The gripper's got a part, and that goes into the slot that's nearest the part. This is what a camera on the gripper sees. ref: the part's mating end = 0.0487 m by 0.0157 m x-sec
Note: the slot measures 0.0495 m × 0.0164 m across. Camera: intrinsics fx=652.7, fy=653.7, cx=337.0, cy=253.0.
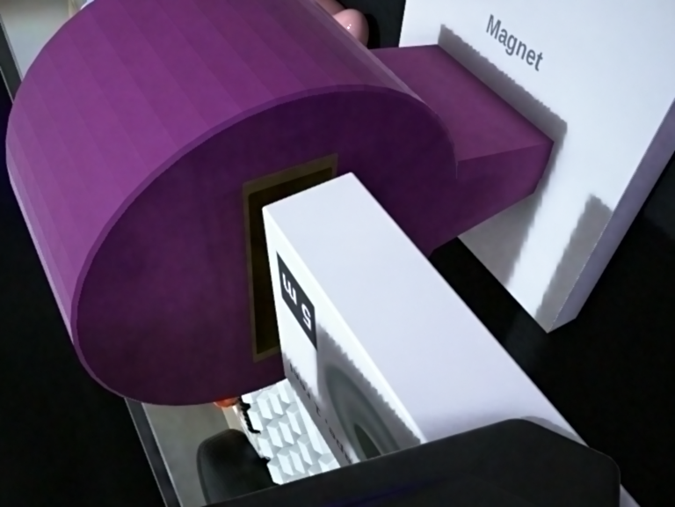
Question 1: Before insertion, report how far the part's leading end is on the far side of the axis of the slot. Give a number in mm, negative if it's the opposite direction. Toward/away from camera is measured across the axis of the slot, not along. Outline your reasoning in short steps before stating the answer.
Leading end at [312, 285], slot at [289, 272]
Gap along the axis ≈ 11.6 mm
Pushed straight in, it lands at [282, 243]
Its miss has a component of 27.9 px to the near side
Scale that way ≈ 2.98 px/mm
Offset = 27.9 / 2.98 = 9.4 mm
Answer: -9.4
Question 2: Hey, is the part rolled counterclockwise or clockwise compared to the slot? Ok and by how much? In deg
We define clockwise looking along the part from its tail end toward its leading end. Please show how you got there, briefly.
Across its leading end, its midline runs from [273, 303] to [349, 268]
Matched to the slot, that would run from [273, 301] to [349, 270]
So it's rolled about 4° counterclockwise
Answer: 4° counterclockwise
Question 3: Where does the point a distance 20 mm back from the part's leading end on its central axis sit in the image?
[371, 371]
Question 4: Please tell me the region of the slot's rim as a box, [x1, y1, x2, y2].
[248, 165, 332, 355]
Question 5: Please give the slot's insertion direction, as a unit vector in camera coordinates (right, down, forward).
[-0.51, -0.67, 0.54]
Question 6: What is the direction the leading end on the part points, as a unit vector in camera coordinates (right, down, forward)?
[-0.50, -0.66, 0.55]
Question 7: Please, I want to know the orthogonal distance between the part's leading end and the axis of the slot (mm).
9.6
